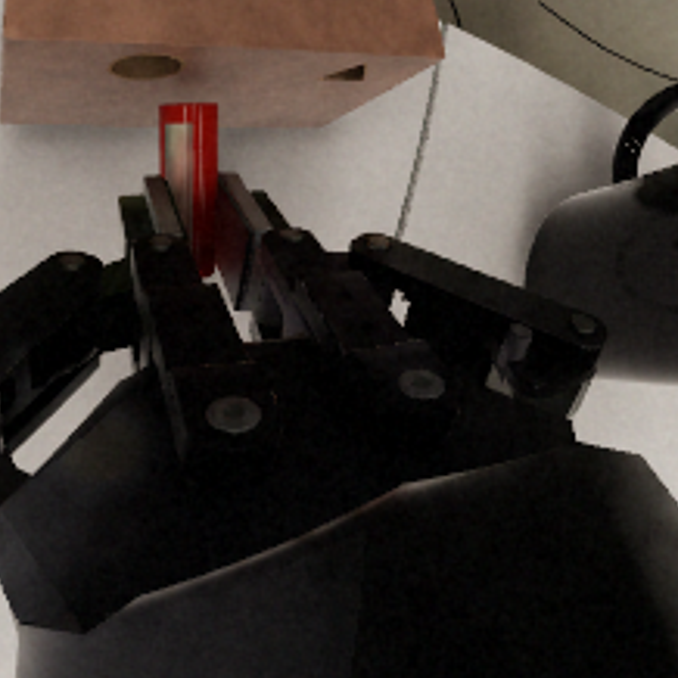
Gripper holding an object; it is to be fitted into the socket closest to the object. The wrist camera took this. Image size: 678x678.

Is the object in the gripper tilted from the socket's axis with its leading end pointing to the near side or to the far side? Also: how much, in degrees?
Near side, 15 deg
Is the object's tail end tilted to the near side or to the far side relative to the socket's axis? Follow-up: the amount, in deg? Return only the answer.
Far side, 15 deg
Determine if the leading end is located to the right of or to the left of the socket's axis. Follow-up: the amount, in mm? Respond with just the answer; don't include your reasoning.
Right, 10.2 mm
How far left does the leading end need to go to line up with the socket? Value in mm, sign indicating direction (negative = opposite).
10.2
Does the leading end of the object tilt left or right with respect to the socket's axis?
Right
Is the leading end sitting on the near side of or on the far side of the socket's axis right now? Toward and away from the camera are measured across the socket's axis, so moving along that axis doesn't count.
Far side
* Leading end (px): (188, 103)
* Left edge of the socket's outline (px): (111, 69)
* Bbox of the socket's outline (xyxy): [111, 54, 181, 78]
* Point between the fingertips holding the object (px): (185, 205)
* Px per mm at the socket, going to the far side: 1.3
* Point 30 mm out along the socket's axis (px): (152, 184)
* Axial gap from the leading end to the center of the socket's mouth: 7.1 mm
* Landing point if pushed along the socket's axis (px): (186, 78)
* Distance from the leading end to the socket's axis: 15.0 mm
